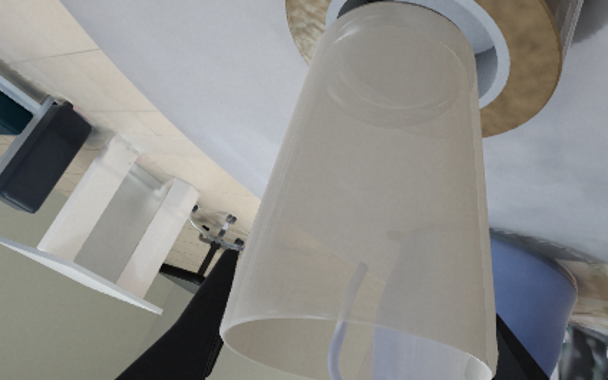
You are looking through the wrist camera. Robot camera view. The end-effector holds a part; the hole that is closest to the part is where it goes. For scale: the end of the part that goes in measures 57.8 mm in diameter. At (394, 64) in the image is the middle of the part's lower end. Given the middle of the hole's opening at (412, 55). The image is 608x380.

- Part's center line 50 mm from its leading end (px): (377, 189)
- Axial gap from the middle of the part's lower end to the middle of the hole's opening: 9.2 mm
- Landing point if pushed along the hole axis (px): (403, 44)
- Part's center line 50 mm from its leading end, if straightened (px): (338, 188)
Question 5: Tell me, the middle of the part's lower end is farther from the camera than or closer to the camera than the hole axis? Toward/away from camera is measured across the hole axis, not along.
Closer
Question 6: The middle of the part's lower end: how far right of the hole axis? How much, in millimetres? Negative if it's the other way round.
-4.6
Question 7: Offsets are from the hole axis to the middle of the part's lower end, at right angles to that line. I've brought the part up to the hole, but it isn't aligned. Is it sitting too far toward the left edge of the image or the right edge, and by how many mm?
The left edge, 4.6 mm
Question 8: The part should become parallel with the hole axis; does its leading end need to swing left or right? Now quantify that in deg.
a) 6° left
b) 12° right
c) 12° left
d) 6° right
b
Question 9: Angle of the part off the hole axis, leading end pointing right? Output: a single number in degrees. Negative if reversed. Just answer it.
-12
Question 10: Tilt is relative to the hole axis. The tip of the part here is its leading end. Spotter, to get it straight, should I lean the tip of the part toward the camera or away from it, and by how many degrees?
Toward the camera, 8°
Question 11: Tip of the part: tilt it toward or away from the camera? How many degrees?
Toward, 8°
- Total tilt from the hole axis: 15°
